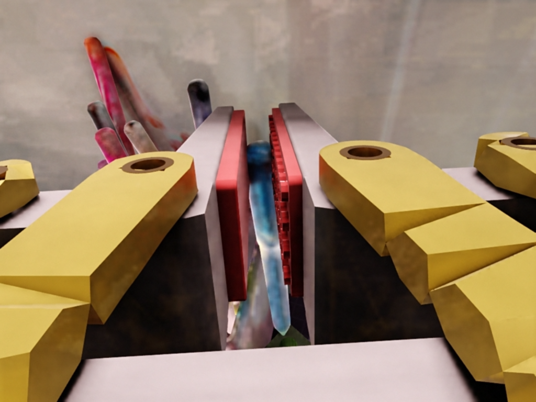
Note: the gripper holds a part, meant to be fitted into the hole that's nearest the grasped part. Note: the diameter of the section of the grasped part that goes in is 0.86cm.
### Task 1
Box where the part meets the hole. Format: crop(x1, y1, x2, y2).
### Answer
crop(220, 280, 320, 380)
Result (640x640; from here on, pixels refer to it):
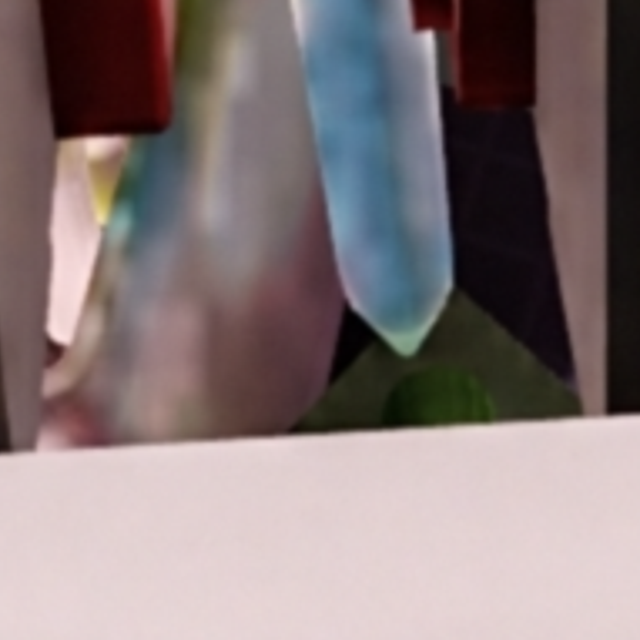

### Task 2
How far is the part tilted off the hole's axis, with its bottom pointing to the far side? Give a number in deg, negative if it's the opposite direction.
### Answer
-1

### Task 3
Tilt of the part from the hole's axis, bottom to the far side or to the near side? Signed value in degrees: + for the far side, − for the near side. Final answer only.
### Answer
-1

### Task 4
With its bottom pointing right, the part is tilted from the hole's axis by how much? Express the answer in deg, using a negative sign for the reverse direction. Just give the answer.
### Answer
-1

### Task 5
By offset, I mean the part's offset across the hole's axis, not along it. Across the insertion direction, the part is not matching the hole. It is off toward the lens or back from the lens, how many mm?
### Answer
Back from the lens, 4.2 mm.

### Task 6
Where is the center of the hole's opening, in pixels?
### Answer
[438, 423]

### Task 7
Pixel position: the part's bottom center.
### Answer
[406, 346]

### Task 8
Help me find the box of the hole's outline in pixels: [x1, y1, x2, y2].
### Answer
[381, 366, 497, 483]

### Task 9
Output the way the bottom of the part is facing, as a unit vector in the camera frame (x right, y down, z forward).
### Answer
[0.08, 0.65, 0.76]

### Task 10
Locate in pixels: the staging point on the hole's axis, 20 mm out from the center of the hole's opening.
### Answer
[426, 334]

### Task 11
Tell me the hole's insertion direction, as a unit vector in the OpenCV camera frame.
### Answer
[0.09, 0.63, 0.77]

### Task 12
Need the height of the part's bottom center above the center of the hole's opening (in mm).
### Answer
7.1

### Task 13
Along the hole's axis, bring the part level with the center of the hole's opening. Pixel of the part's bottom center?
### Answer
[411, 377]

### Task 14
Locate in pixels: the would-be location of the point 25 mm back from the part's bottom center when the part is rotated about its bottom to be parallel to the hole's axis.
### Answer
[387, 222]
